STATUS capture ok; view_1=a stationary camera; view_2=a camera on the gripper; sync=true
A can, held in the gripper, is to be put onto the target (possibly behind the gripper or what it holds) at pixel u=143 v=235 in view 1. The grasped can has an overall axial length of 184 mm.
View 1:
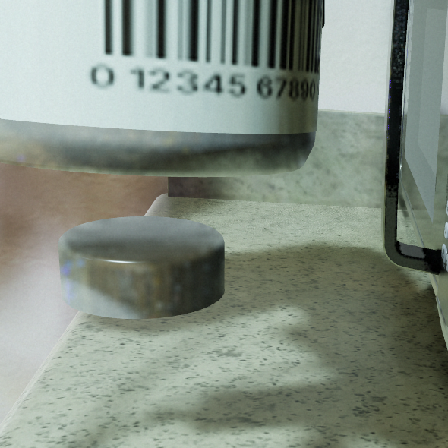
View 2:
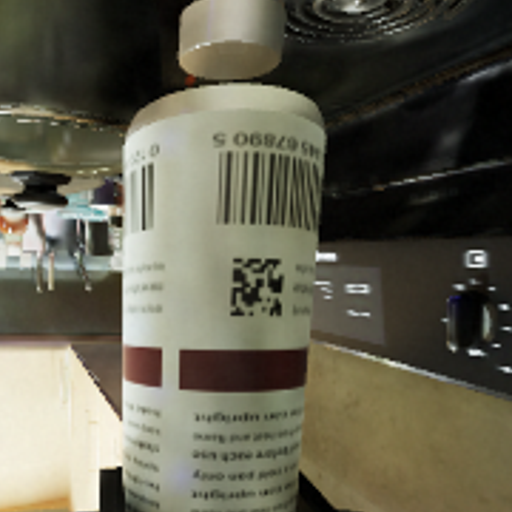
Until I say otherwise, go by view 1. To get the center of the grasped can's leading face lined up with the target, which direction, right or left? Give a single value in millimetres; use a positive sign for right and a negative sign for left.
-0.3
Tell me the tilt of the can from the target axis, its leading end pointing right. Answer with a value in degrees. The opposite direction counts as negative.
-1
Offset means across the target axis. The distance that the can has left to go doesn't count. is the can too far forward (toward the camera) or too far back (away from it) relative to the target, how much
too far forward, 2.6 mm
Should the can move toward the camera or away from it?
away
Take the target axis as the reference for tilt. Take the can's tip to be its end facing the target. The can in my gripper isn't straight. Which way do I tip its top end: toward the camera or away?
Toward the camera.
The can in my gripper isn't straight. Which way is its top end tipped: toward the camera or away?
Away from the camera.
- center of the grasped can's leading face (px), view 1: (143, 157)
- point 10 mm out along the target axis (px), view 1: (142, 174)
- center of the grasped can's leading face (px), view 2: (222, 124)
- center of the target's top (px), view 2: (228, 63)
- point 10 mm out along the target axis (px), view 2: (225, 108)
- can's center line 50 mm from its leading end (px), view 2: (214, 313)
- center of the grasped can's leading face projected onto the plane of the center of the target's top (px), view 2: (227, 67)
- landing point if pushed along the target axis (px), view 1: (145, 239)
